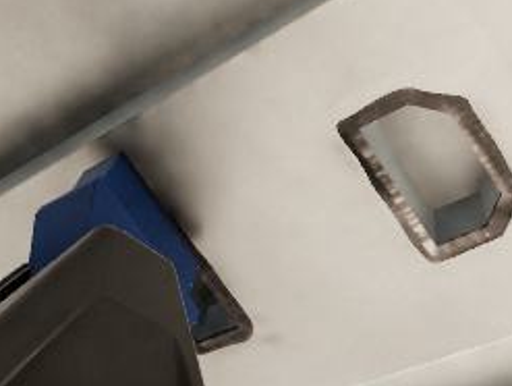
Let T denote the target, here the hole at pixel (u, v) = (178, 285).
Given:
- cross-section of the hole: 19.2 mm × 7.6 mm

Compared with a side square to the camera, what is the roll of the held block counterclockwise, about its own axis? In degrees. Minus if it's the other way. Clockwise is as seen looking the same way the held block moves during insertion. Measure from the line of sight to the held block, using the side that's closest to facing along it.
-30.8
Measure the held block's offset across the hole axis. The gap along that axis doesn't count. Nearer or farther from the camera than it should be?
nearer
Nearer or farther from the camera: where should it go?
farther
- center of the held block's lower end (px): [143, 215]
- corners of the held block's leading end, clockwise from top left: [84, 171], [122, 150], [201, 260], [162, 277]
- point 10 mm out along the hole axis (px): [161, 331]
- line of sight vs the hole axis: 38.8°
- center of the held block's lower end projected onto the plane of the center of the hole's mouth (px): [147, 205]
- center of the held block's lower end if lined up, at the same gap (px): [174, 296]
